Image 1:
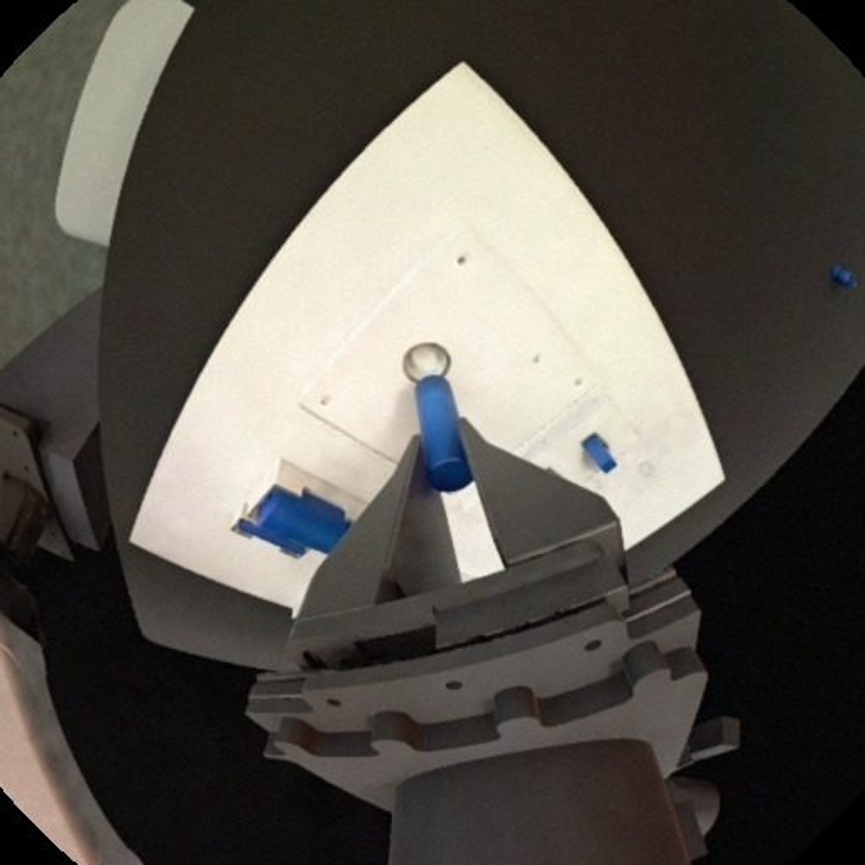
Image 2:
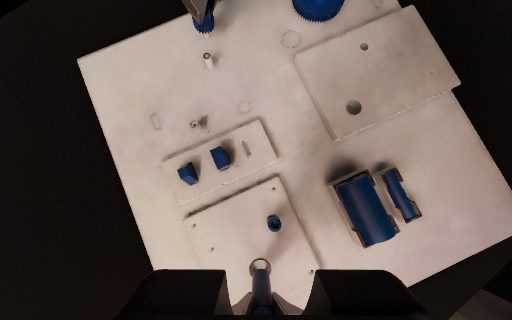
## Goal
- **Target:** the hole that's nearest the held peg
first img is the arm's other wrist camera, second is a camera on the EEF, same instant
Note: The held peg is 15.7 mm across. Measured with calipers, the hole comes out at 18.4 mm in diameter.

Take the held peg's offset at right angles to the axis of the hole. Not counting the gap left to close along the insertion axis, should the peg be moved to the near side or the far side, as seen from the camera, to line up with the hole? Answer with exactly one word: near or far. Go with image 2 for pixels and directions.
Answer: far
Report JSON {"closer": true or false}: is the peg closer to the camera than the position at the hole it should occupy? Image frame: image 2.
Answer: {"closer": true}
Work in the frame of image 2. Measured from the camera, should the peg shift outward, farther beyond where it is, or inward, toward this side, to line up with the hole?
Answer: Outward
